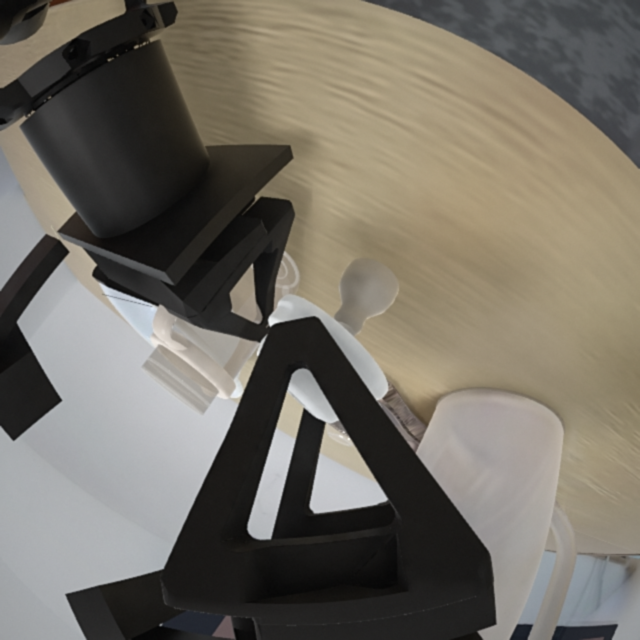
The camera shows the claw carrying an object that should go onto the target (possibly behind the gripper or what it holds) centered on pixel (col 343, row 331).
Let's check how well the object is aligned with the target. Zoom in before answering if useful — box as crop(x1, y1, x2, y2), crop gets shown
crop(260, 260, 450, 450)
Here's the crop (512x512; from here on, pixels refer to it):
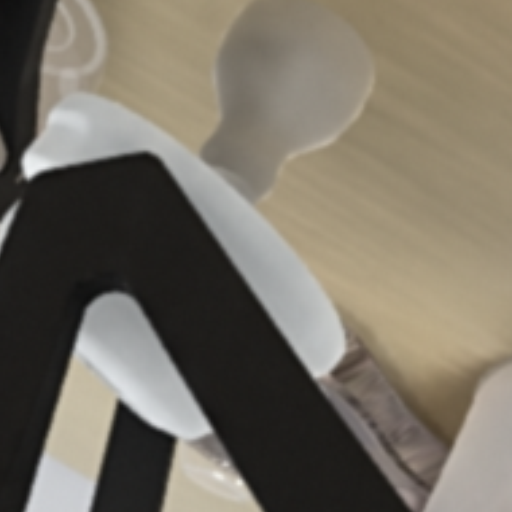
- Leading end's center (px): [200, 230]
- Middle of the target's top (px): [223, 191]
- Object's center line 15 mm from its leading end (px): [125, 310]
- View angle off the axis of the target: 61°
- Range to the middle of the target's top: 12.3 cm
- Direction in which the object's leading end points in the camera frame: [0.68, -0.69, 0.26]
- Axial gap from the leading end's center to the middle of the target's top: 8 mm
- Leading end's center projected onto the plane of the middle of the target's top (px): [226, 185]
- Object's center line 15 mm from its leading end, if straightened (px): [147, 320]
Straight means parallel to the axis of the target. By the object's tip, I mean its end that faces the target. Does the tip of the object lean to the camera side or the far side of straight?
It leans to the camera side, by 12°.
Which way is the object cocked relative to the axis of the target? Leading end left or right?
Right
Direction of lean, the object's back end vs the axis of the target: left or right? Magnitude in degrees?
13° left
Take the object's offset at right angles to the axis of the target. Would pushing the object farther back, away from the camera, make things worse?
No
